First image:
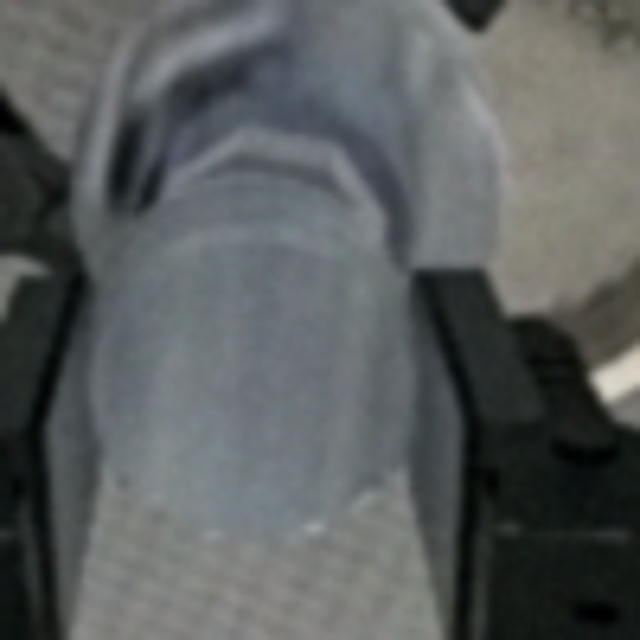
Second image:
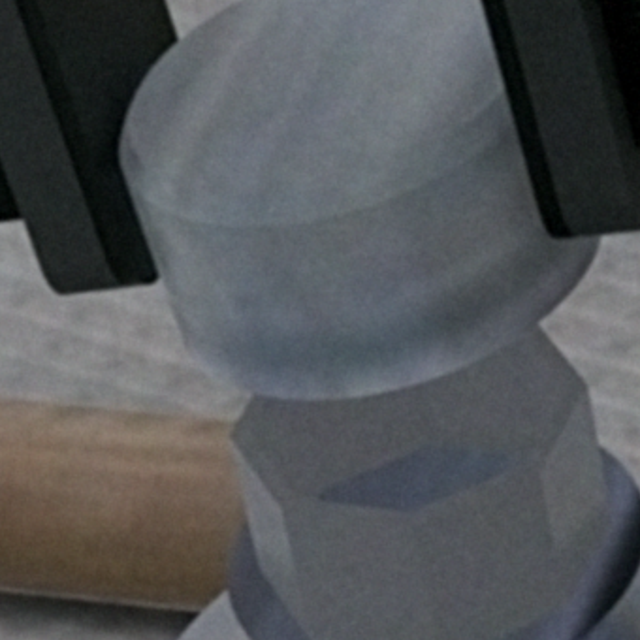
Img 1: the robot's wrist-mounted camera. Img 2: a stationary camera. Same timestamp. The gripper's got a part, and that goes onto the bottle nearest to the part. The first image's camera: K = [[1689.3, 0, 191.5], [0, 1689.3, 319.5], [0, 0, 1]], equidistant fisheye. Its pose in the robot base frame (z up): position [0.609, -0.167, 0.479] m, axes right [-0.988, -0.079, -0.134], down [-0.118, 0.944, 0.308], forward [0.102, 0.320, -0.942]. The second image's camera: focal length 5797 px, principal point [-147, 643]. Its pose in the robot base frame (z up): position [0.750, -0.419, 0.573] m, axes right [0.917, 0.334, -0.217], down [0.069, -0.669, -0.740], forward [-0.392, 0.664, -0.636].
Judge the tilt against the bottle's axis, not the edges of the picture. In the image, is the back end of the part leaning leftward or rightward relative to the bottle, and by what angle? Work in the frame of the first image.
Rightward, 7.2°
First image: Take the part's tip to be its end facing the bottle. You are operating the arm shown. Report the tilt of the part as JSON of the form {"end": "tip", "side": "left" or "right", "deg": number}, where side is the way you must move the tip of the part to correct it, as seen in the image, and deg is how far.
{"end": "tip", "side": "right", "deg": 7.2}
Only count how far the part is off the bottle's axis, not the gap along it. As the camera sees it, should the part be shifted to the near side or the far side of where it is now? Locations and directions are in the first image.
the near side
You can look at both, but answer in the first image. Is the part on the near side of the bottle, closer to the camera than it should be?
No
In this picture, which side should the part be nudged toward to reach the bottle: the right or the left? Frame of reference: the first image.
It should be nudged toward the left.
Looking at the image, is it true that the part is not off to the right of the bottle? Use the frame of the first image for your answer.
No
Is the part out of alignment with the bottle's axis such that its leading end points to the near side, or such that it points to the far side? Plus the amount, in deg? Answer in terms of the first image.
0.9° to the near side
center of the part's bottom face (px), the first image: [250, 327]
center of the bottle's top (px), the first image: [261, 270]
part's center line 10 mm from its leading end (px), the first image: [252, 366]
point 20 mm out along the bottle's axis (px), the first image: [240, 331]
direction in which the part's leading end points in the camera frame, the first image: [0.02, -0.36, 0.93]
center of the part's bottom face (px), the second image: [389, 266]
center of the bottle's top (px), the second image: [407, 409]
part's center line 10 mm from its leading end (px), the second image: [352, 151]
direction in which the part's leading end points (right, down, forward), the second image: [0.31, 0.77, 0.56]
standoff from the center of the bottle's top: 0.0112 m
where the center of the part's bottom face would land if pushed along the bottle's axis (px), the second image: [413, 386]
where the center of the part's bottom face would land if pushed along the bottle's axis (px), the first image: [261, 294]
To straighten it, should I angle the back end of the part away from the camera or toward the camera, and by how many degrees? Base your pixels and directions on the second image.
Toward the camera, 4.8 degrees
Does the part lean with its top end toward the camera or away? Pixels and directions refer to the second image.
away
